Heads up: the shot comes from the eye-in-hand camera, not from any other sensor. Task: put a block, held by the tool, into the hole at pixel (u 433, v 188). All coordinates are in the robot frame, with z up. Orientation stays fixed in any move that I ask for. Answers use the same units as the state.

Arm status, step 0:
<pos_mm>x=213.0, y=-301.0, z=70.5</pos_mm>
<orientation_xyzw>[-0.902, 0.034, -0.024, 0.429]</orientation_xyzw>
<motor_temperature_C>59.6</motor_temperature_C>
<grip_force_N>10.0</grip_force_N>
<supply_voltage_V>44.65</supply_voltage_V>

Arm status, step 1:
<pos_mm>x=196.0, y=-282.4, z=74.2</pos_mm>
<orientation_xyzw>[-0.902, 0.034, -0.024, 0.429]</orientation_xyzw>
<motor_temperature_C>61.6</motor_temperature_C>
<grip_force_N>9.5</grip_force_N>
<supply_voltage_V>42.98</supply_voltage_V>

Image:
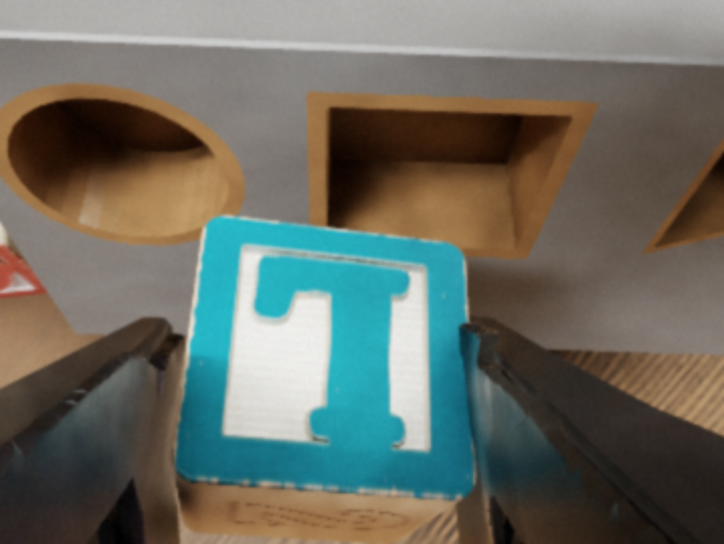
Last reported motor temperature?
61.6 C
